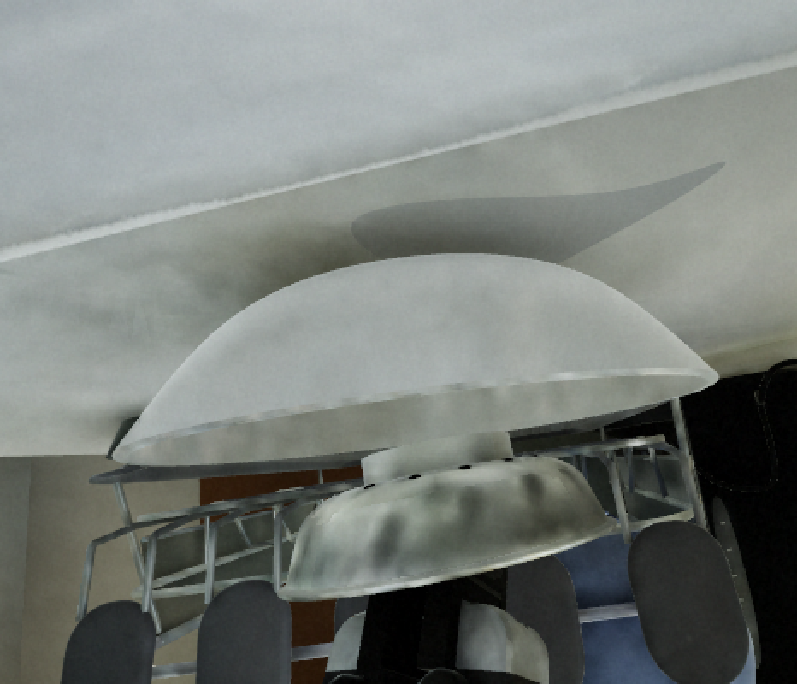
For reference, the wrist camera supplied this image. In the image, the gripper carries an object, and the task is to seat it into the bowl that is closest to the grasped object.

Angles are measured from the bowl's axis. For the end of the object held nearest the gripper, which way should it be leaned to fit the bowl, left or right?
left
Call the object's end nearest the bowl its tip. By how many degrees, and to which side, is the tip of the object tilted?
2° to the left
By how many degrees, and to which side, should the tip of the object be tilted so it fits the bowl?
2° to the right
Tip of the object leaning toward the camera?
No
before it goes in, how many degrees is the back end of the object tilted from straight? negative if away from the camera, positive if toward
+4°
